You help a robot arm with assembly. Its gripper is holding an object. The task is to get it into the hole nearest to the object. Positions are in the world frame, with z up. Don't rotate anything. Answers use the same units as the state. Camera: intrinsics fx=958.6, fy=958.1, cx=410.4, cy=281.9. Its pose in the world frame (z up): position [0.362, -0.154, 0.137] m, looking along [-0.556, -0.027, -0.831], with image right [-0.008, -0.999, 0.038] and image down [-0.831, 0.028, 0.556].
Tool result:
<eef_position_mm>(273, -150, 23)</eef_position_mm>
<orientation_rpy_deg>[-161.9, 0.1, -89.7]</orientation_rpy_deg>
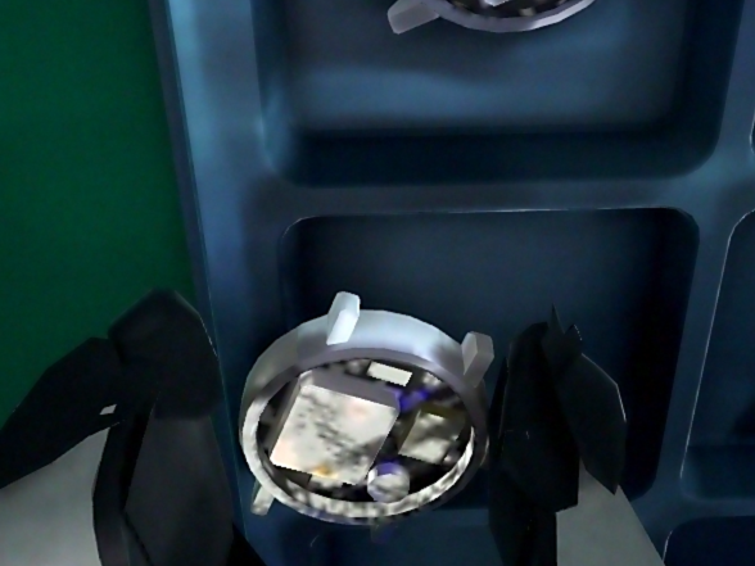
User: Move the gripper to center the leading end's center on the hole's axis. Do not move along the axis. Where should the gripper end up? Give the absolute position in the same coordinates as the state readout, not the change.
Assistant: (269, -169, 23)
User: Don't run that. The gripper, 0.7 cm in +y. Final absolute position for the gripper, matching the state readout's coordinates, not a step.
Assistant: (273, -143, 23)
